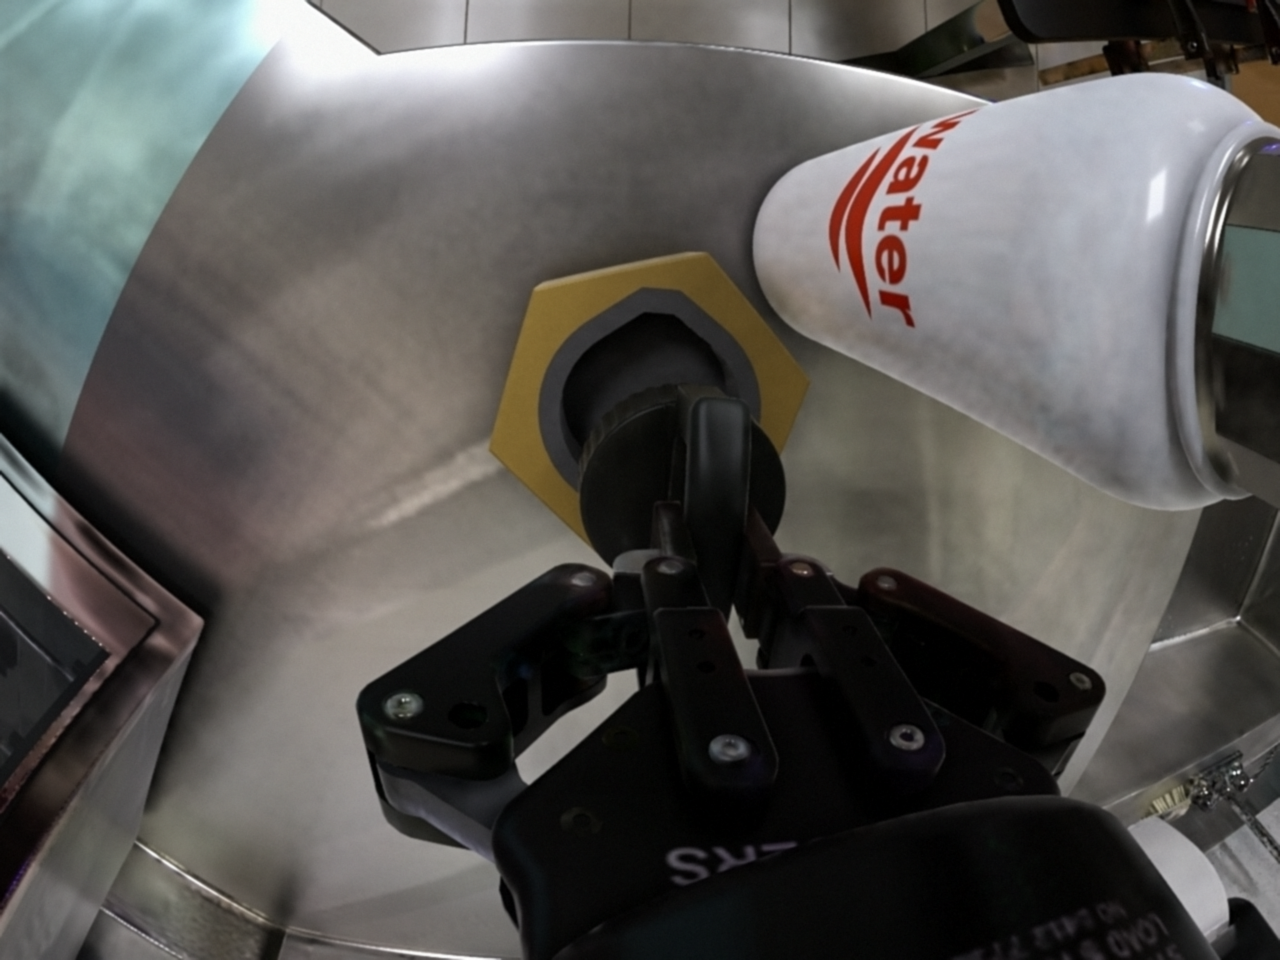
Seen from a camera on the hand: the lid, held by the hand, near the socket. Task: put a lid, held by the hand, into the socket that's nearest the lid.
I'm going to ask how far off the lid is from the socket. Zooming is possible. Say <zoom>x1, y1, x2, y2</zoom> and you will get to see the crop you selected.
<zoom>410, 270, 900, 760</zoom>
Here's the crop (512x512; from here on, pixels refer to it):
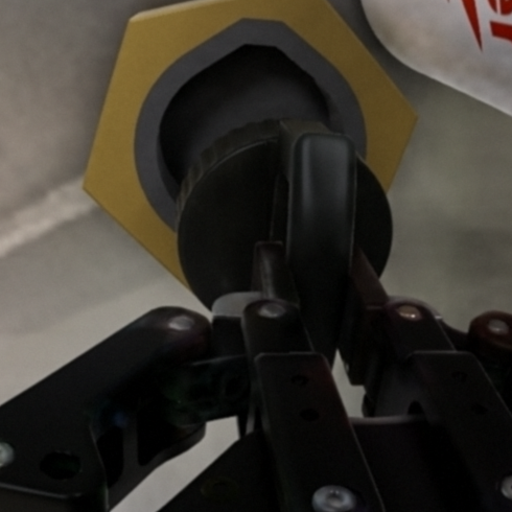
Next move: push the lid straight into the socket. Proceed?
Not yet. Move the lid 1 mm to the left and 17 mm toward the viewer. Then slide it straight in.
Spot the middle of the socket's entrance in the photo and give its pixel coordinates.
[251, 150]
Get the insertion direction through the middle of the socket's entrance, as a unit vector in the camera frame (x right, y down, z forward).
[-0.08, -0.37, 0.93]
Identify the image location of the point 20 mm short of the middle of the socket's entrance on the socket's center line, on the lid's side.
[257, 166]
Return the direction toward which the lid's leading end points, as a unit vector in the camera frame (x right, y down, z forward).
[-0.09, -0.37, 0.93]
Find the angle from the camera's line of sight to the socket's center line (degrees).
16.4°
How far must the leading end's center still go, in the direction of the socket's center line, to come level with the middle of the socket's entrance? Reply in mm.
27 mm
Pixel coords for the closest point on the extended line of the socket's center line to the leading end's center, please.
[259, 172]
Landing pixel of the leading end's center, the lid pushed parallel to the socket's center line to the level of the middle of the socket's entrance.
[268, 191]
